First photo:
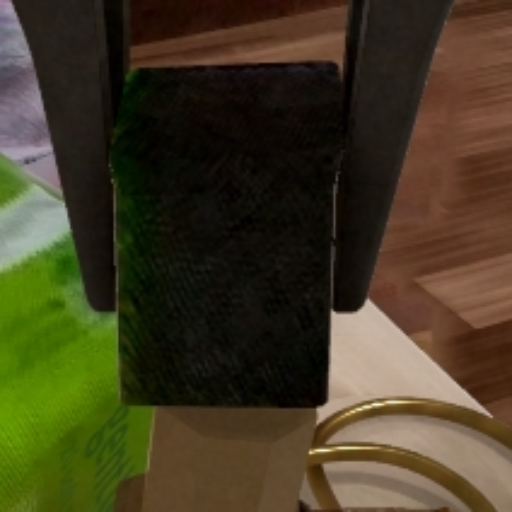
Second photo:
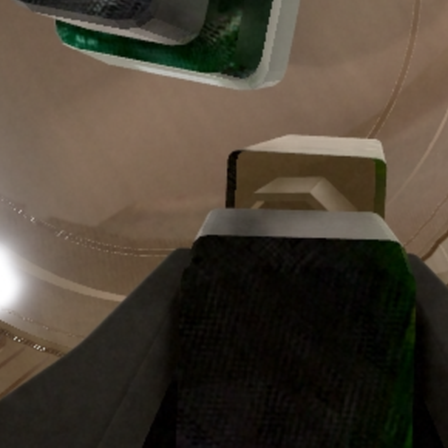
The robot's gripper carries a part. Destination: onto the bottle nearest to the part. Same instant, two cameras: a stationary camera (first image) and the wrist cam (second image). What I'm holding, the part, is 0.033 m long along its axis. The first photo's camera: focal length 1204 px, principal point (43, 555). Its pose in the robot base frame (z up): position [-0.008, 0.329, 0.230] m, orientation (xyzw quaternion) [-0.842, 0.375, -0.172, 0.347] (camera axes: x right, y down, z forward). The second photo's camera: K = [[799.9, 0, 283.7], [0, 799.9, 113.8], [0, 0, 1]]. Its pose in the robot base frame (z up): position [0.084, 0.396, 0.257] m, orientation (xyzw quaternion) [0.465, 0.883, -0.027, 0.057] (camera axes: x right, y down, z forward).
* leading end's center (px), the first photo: (226, 339)
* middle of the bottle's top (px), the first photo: (236, 390)
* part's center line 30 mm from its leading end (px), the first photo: (227, 135)
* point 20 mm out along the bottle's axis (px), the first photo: (258, 262)
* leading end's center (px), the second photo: (292, 310)
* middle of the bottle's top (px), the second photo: (283, 261)
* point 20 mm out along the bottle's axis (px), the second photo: (264, 288)
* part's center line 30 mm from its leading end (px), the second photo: (295, 370)
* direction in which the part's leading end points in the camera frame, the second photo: [0.00, 0.01, 1.00]
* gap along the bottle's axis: 4 mm
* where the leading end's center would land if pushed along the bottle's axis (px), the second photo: (295, 304)
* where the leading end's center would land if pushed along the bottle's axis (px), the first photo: (222, 360)

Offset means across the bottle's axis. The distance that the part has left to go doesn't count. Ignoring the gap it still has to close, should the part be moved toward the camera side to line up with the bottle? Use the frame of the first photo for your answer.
Yes

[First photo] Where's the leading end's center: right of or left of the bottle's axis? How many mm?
left, 3 mm

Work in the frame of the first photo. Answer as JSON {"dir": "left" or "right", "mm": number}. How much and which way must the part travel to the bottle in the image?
{"dir": "right", "mm": 3}
